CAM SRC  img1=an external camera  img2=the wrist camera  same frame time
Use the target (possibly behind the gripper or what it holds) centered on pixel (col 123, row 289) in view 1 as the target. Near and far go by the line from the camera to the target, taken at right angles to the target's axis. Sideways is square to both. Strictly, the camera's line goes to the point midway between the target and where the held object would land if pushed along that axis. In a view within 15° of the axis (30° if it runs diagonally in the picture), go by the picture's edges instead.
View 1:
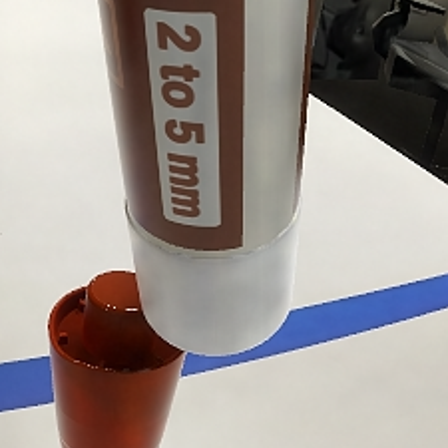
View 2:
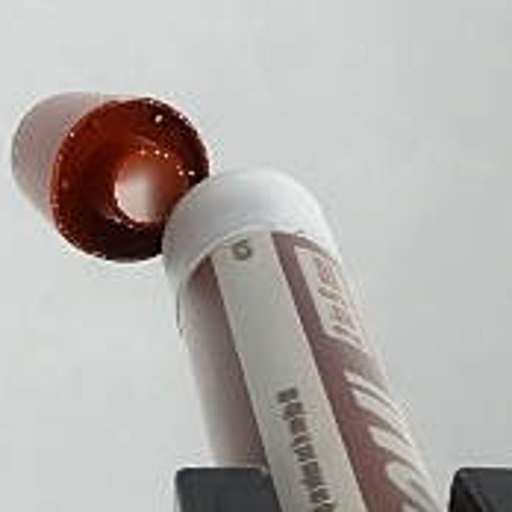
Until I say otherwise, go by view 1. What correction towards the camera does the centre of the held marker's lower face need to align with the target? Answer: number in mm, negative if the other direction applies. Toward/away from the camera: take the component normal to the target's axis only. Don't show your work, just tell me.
-3

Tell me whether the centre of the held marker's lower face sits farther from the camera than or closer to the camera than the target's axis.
Closer

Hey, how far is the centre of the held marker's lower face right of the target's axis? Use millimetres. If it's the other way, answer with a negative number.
11

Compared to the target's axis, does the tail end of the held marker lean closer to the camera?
Yes

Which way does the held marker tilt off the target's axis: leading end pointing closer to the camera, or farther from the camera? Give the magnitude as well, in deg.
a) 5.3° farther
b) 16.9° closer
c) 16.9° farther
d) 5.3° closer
c

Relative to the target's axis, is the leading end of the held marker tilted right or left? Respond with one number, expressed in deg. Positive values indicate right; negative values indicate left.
9.4

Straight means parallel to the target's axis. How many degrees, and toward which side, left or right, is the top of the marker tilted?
9.4 degrees, left
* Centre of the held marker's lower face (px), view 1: (216, 293)
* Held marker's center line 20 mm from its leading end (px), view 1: (212, 165)
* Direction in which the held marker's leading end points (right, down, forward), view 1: [0.02, 0.74, 0.67]
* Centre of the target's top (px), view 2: (149, 187)
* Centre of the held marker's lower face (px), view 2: (244, 244)
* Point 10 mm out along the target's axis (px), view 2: (182, 201)
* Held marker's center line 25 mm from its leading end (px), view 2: (275, 344)
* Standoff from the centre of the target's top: 3 mm
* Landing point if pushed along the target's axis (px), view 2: (232, 239)
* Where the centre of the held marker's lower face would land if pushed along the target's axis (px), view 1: (211, 316)
